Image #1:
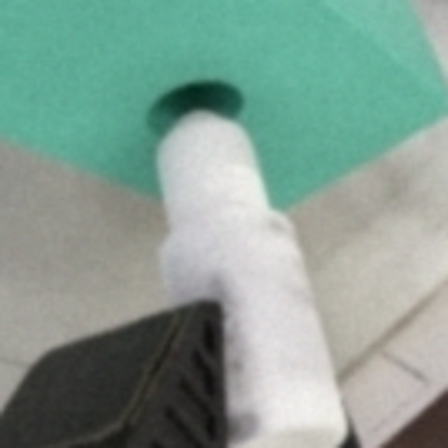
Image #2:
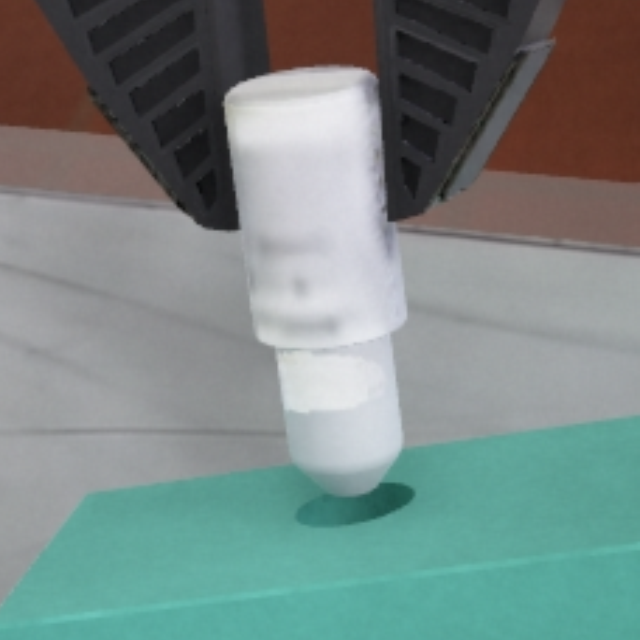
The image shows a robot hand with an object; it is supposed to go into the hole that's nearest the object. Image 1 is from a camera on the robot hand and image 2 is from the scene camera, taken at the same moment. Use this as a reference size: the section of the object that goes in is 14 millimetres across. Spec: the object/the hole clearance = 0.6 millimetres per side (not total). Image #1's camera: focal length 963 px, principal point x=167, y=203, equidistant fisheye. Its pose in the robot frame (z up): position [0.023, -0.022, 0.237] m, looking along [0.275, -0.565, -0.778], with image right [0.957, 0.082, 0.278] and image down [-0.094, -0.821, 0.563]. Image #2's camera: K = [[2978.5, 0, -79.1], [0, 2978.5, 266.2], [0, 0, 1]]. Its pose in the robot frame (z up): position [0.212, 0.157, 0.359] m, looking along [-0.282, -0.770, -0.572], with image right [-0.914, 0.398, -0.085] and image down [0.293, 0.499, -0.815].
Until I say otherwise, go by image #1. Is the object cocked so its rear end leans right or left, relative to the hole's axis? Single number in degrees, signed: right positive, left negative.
-2
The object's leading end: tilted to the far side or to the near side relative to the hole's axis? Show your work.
If it were straight, the object would be seen about 58° from end-on
It's seen about 52° from end-on
Its rear end leans 58 - 52 = 6° to the near side, so its leading end points to the far side
Final answer: far side
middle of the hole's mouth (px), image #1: x=195, y=112
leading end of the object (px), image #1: x=196, y=123
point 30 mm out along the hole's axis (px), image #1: x=246, y=292
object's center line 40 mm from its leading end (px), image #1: x=255, y=367
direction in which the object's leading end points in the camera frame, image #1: [-0.17, -0.81, 0.55]
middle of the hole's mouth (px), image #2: x=354, y=504
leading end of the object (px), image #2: x=351, y=489
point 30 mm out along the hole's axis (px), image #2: x=301, y=275
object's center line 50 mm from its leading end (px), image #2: x=301, y=98
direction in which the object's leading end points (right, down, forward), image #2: [0.16, 0.95, 0.26]
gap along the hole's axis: 1.9 mm
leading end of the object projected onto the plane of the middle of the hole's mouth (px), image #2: x=354, y=503
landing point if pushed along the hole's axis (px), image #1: x=193, y=113
